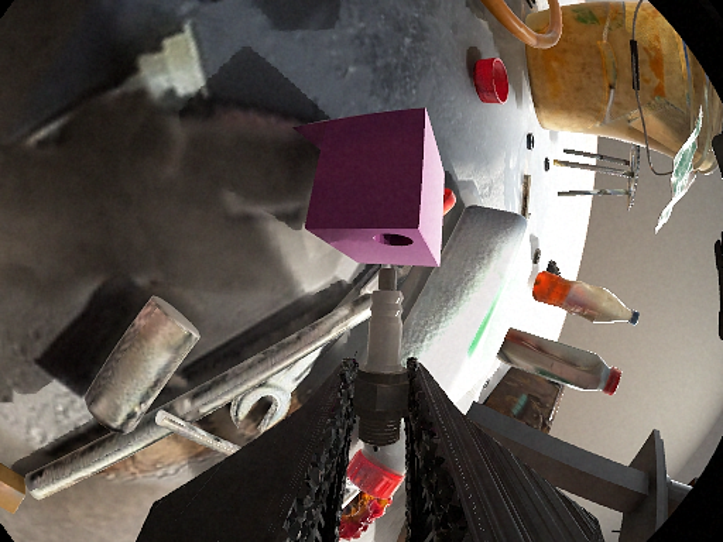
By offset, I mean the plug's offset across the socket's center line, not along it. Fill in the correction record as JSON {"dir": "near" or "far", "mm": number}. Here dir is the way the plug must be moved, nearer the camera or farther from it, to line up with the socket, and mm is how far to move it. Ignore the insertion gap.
{"dir": "near", "mm": 8}

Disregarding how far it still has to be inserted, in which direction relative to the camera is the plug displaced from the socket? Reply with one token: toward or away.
away

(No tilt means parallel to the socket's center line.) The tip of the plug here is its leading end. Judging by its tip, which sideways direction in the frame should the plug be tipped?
Right

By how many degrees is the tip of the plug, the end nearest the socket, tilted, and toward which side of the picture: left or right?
4° to the left

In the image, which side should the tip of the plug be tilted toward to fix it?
Right

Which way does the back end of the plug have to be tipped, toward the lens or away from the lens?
Toward the lens

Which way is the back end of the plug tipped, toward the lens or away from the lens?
Away from the lens

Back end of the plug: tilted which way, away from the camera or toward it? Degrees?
Away from the camera, 5°
